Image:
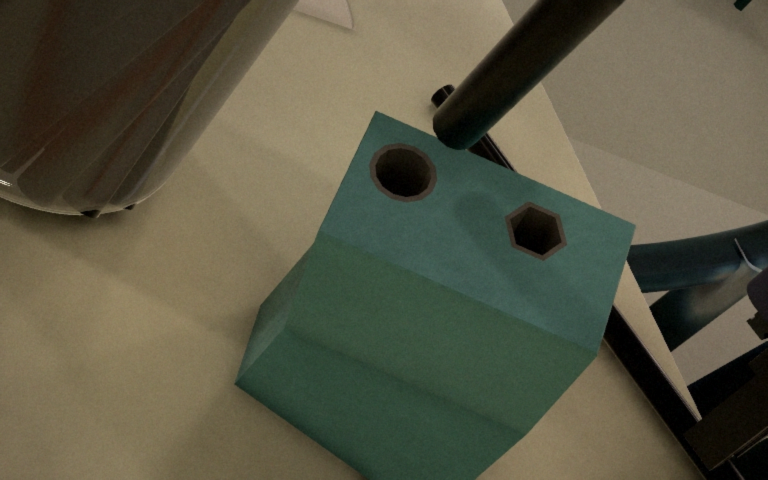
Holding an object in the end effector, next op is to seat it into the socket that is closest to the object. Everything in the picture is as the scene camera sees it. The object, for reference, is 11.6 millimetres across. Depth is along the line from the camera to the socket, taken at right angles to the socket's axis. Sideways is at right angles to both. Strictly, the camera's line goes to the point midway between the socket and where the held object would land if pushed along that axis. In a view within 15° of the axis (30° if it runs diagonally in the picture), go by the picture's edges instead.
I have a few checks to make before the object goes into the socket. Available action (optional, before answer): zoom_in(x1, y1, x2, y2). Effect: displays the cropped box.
zoom_in(290, 0, 620, 330)
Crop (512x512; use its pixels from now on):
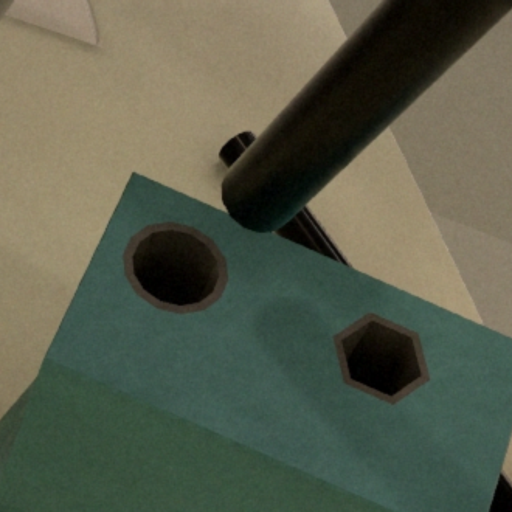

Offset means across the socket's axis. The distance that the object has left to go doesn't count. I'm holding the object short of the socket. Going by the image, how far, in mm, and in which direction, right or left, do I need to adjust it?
7 mm, left

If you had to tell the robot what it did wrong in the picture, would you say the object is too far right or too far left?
I'd say it's too far right.

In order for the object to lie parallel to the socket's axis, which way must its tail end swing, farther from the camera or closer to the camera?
Farther

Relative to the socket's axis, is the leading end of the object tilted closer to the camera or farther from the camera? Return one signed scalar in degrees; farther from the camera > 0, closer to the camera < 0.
+8.6

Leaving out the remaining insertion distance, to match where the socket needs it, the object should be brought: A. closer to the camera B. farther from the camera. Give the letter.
A

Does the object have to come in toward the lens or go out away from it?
in
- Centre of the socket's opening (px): (175, 267)
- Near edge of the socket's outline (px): (160, 301)
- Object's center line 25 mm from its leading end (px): (325, 126)
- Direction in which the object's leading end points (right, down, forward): [-0.31, 0.29, 0.91]
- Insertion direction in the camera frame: [-0.21, 0.48, 0.85]
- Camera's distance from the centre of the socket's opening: 29.4 cm
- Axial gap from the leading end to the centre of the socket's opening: 19 mm
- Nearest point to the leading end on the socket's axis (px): (206, 196)
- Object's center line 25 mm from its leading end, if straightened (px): (307, 91)
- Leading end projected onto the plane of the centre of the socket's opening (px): (224, 266)
